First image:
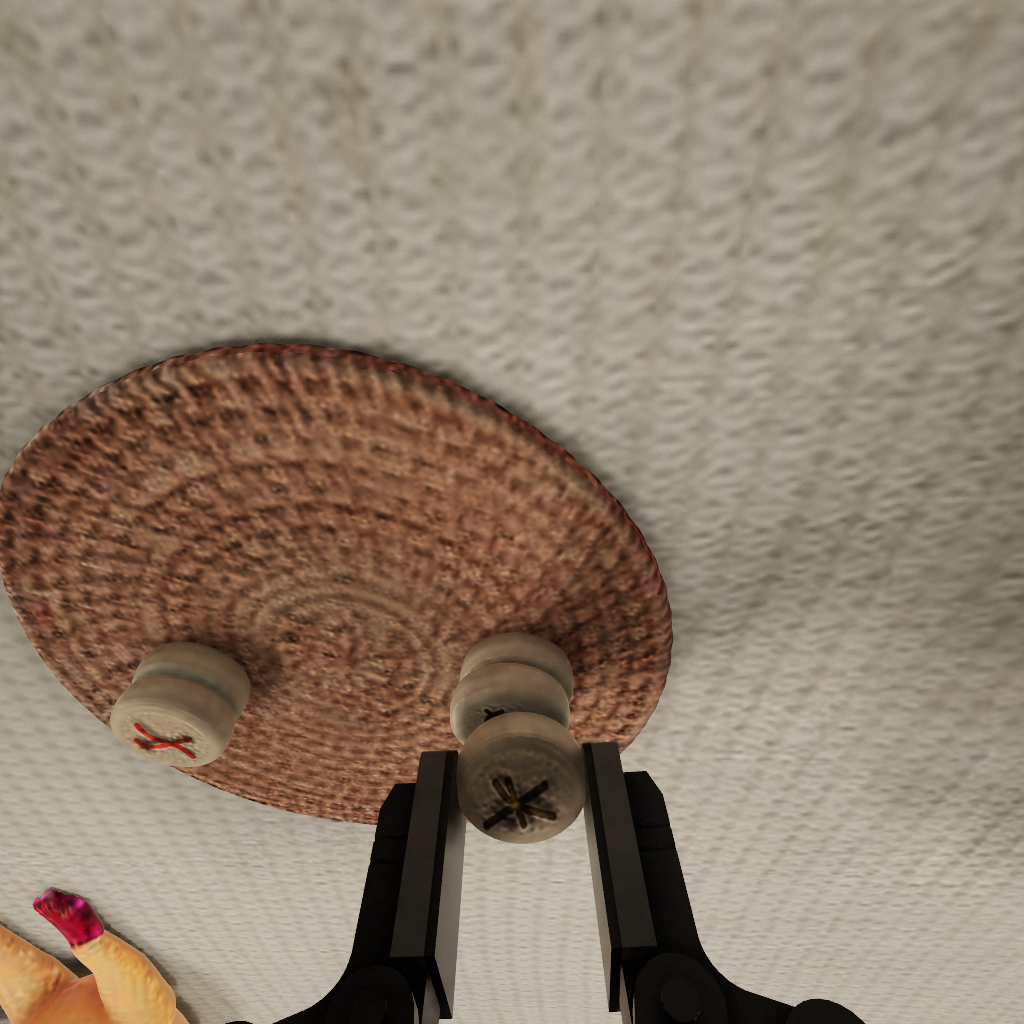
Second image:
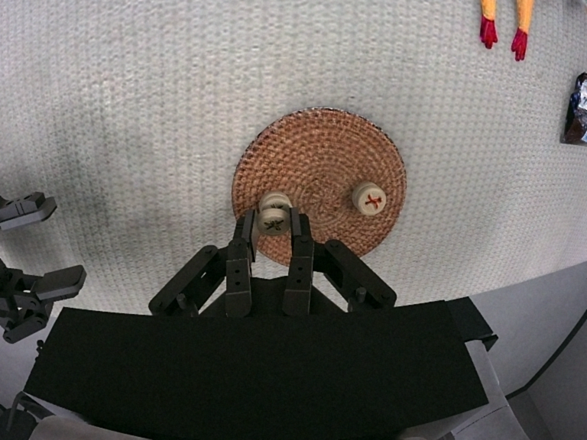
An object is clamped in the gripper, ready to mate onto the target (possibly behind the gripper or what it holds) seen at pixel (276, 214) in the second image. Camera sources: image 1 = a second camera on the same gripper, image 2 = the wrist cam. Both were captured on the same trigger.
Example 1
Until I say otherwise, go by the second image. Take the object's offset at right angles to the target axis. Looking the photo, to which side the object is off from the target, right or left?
Left
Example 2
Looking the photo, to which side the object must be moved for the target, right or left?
Right
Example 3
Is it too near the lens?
Yes
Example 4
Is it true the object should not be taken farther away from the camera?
No
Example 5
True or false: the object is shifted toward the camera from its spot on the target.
True
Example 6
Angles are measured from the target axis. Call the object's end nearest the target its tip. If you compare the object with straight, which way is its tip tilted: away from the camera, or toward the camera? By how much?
Toward the camera, 21 degrees
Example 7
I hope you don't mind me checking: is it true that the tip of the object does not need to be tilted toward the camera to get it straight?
Yes
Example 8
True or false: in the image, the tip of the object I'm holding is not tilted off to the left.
True
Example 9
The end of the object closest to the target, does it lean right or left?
It leans right.
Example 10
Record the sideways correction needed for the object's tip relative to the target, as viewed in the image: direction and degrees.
Left, 3°
